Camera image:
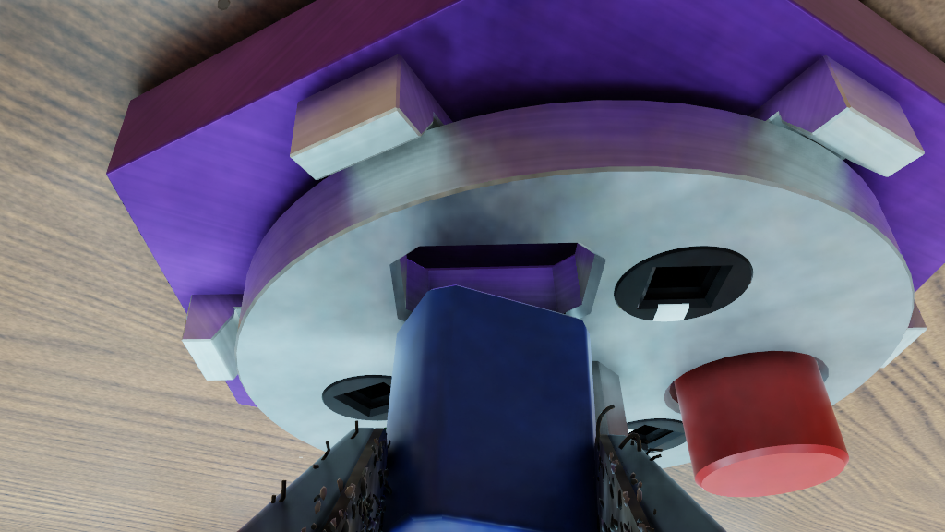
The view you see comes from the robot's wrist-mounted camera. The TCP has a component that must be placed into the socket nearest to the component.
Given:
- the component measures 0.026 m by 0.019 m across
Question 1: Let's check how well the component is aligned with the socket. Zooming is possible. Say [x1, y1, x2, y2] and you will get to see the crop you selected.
[310, 32, 810, 532]
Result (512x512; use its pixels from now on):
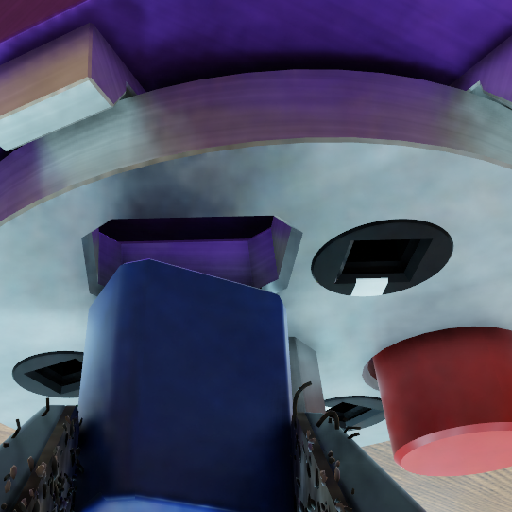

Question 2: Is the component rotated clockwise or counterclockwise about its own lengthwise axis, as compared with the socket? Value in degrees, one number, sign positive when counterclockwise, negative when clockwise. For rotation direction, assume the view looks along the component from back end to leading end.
-23

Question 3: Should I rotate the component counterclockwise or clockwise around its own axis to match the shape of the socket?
Counterclockwise

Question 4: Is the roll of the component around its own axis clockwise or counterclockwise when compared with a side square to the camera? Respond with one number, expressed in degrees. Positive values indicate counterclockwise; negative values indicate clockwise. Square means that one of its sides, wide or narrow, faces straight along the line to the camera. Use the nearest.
-24

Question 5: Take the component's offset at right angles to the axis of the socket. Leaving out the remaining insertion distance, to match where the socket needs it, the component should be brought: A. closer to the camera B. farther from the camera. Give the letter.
A

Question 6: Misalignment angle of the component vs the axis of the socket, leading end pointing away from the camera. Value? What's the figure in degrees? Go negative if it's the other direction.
1

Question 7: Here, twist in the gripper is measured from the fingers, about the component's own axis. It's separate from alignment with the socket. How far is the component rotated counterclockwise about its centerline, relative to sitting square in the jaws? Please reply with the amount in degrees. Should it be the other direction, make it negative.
-24

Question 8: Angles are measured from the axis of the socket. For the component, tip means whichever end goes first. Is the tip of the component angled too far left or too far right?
Too far right
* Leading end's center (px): (186, 303)
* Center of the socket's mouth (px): (190, 264)
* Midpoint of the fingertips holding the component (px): (184, 447)
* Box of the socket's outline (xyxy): [86, 218, 296, 303]
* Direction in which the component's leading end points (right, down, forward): [0.04, -0.82, 0.58]
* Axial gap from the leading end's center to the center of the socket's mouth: 0.0025 m
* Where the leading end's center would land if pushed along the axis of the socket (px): (186, 288)
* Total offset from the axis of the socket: 0.0067 m
